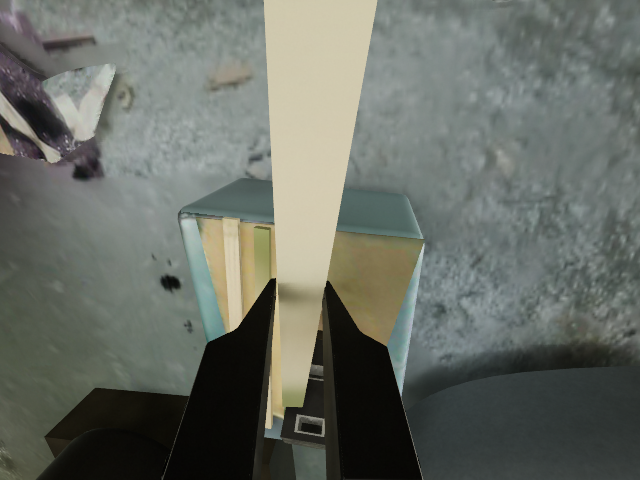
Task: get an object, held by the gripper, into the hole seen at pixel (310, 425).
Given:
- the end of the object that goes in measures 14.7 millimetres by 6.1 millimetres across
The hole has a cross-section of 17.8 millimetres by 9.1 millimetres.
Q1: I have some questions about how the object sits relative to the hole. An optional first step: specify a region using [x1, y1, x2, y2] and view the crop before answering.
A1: [250, 350, 360, 460]
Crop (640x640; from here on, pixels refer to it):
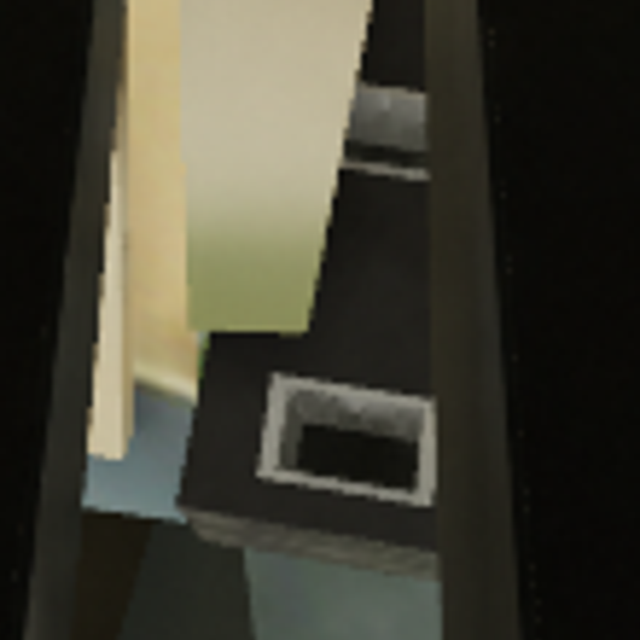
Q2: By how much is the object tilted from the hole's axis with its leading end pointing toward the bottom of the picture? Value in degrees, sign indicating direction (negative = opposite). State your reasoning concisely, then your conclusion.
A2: Leading end at [247, 305]
50 mm back along its center line: [256, 194]
If it were straight, that would be at [197, 189]
The difference has a component of 4.9 px toward the bottom of the picture
At about 10.3 px/mm, that's 4.9 / 10.3 = 0.5 mm
Its rear end leans asin(0.5 / 50) = 1° that way, so its leading end points toward the top of the picture
Answer: -1
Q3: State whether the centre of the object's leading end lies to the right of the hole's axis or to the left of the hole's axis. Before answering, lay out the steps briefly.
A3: Leading end at [247, 305], hole at [350, 439]
Gap along the axis ≈ 10.9 mm
Pushed straight in, it lands at [256, 325]
Its miss has a component of 98.1 px to the left
Scale that way ≈ 7.9 px/mm
Offset = 98.1 / 7.9 = 12.4 mm
Answer: Left
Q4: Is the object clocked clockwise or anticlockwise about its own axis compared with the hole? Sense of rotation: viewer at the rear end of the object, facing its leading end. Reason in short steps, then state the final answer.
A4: Across its leading end, its midline runs from [188, 304] to [306, 306]
Matched to the hole, that would run from [189, 294] to [305, 316]
So it's rolled about 9° anticlockwise
Answer: Anticlockwise
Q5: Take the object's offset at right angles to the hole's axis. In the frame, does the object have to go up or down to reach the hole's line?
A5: It has to go down in the frame.
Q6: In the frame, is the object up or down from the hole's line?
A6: It's up from the line in the frame.
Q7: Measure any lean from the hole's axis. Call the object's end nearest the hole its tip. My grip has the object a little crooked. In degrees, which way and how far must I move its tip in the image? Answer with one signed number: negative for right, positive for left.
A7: -7°
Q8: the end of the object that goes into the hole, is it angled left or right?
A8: left
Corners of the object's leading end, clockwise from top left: [189, 277], [307, 280], [305, 333], [186, 331]
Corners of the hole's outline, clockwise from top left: [287, 386], [426, 409], [415, 493], [273, 468]
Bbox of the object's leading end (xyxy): [186, 277, 307, 333]
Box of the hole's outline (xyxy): [273, 386, 426, 493]
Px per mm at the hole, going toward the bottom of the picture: 9.2
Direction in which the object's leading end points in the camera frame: [-0.09, 0.63, 0.77]
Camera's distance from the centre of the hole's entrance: 26.4 cm
